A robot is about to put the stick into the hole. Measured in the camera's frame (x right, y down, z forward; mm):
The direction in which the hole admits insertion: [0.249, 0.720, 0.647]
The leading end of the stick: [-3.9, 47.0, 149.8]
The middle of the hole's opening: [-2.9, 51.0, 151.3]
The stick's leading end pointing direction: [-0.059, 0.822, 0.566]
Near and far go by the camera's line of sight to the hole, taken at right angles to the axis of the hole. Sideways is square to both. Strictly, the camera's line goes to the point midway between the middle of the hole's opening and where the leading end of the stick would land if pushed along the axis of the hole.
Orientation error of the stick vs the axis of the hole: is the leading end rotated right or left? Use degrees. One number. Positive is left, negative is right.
+19
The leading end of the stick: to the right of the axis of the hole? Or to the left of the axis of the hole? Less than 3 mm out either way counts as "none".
none
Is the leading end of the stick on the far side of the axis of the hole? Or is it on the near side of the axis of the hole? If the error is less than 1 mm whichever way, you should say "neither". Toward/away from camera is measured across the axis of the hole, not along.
Far side
